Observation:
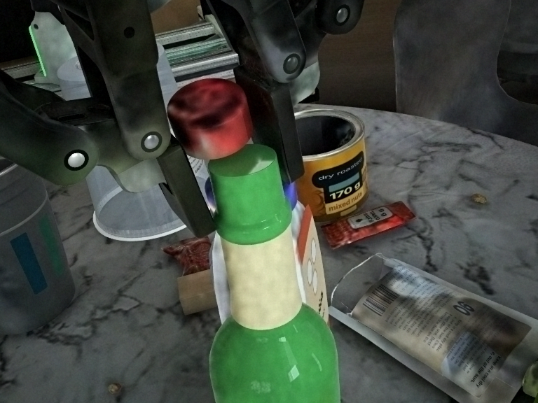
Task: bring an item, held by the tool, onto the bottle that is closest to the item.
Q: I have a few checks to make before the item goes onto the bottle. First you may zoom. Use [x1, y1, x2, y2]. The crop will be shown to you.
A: [130, 10, 340, 220]
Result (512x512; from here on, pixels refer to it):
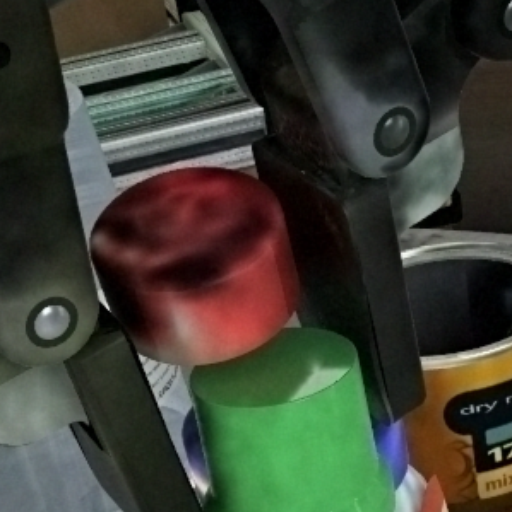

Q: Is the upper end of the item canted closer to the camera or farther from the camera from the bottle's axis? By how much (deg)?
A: 17° closer

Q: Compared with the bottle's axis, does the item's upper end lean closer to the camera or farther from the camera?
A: Closer

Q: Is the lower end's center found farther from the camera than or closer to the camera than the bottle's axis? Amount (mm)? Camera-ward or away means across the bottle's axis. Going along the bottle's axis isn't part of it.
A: 12.2 mm farther

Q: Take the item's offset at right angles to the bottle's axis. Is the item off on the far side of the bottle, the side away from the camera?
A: Yes

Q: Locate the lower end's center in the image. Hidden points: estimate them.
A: (207, 300)

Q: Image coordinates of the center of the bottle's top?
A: (272, 364)

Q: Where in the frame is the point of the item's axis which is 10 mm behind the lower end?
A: (190, 240)

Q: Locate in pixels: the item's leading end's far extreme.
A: (194, 243)

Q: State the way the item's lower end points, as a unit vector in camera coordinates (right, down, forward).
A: [0.13, 0.65, 0.74]

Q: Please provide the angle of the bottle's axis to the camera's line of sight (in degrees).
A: 63

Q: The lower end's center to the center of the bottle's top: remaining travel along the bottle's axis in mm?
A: 5.0 mm

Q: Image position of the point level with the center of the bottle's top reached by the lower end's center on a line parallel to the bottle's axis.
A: (215, 334)

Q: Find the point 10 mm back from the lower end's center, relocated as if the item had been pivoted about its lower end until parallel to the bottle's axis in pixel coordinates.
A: (190, 228)

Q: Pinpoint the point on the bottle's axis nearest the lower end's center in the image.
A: (265, 328)
